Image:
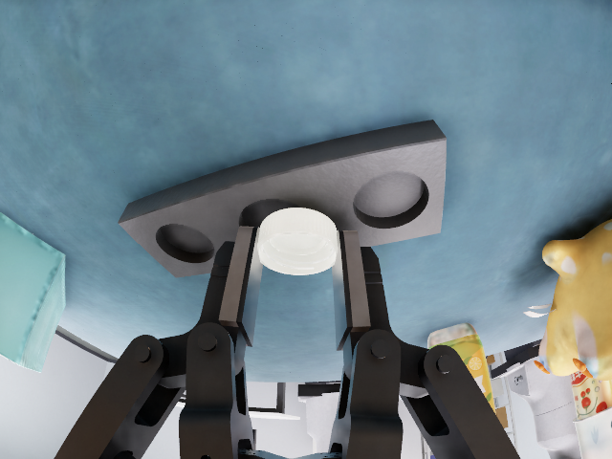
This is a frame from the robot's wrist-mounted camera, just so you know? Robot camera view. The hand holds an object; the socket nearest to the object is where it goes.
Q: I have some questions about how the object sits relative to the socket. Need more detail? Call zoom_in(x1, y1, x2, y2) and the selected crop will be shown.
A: zoom_in(160, 80, 390, 310)
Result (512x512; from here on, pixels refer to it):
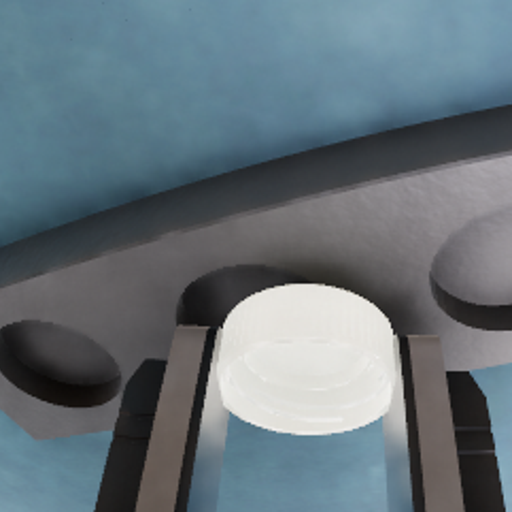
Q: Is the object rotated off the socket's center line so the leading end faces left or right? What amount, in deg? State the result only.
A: 0 degrees
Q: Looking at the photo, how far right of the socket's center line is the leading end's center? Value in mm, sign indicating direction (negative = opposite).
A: +9.2
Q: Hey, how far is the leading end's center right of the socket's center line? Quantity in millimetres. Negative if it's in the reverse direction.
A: +9.2
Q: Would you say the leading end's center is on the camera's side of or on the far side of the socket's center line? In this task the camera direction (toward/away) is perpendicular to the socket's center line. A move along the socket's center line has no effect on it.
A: Camera's side
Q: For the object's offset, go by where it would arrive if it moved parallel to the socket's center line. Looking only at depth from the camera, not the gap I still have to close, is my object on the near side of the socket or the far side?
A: It's on the near side.
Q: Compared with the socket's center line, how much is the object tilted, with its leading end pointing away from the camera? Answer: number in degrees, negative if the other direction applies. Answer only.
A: -4
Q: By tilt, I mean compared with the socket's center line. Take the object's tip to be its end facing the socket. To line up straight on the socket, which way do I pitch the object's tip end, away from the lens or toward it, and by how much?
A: Away from the lens, 4°
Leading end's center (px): (308, 337)
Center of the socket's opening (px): (256, 325)
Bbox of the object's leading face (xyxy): [222, 280, 393, 382]
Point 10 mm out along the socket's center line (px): (251, 368)
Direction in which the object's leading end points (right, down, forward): [0.02, -0.80, 0.60]
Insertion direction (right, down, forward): [0.01, -0.75, 0.66]
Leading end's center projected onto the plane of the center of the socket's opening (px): (309, 309)
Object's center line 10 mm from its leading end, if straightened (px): (306, 385)
